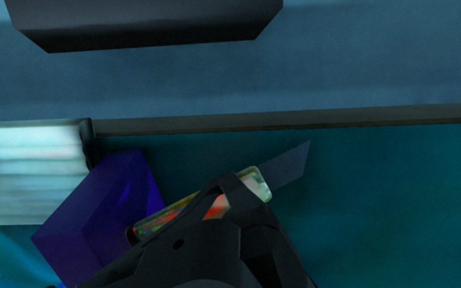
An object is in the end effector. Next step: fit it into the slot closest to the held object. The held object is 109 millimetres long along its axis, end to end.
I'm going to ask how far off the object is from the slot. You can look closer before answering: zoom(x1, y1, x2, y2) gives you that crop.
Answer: zoom(100, 58, 330, 288)
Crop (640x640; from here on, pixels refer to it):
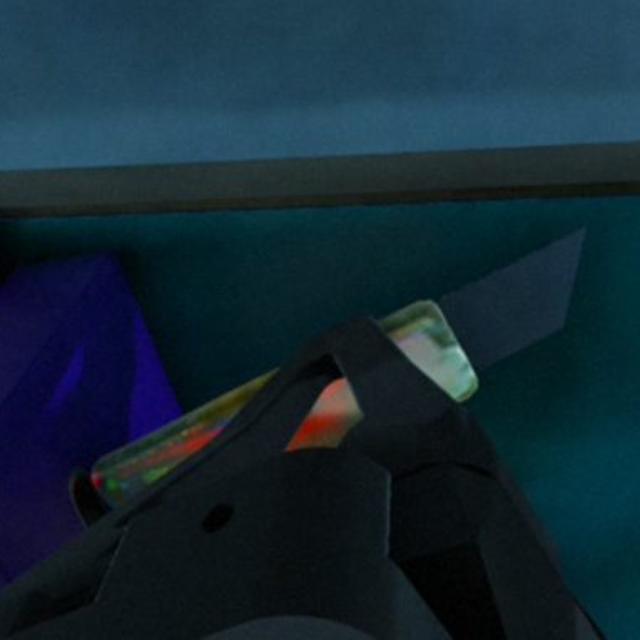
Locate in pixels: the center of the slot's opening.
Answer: (99, 524)
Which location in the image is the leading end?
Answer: (121, 507)
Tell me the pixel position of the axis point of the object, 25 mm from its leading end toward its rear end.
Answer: (226, 455)
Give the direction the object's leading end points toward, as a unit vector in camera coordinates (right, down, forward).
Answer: [-0.89, 0.46, 0.10]
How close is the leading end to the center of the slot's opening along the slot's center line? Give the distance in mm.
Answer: 5.1 mm
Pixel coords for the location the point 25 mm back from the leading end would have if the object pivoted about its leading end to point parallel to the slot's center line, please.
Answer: (236, 492)
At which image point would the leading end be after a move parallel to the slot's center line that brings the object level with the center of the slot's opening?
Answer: (98, 510)
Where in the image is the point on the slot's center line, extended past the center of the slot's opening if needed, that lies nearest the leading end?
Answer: (122, 521)
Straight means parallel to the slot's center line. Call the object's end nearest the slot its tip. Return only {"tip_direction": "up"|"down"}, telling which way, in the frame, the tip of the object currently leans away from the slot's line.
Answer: {"tip_direction": "down"}
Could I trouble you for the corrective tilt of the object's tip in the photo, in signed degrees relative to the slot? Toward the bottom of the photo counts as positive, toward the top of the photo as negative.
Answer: -17.1°
